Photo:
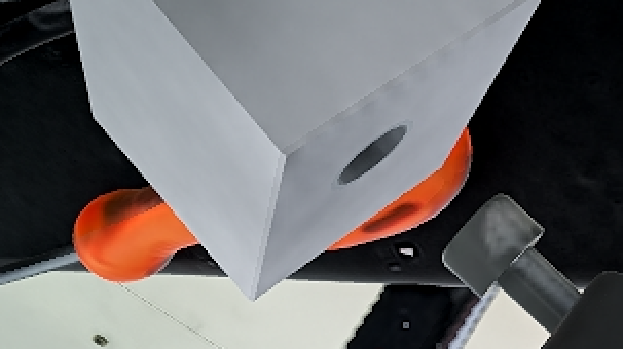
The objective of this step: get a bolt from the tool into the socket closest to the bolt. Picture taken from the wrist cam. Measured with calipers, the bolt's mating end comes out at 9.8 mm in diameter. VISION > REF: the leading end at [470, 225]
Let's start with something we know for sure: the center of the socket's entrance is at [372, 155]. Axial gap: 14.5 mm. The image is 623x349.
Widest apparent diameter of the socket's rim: 88 px
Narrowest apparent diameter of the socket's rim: 20 px
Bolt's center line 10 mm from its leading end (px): [541, 290]
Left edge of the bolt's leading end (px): [439, 259]
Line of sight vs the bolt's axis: 83°
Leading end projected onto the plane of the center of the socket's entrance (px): [380, 118]
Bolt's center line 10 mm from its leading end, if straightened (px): [532, 298]
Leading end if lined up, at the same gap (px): [454, 251]

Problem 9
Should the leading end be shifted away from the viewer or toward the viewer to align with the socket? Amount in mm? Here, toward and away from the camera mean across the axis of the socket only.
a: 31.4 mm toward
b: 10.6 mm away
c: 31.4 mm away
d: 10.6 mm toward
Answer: b

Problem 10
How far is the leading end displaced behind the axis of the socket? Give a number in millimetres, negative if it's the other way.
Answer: -10.6

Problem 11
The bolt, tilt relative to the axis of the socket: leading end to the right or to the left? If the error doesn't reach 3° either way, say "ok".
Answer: Left

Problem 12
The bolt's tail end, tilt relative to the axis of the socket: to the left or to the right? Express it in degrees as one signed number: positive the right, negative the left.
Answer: 7
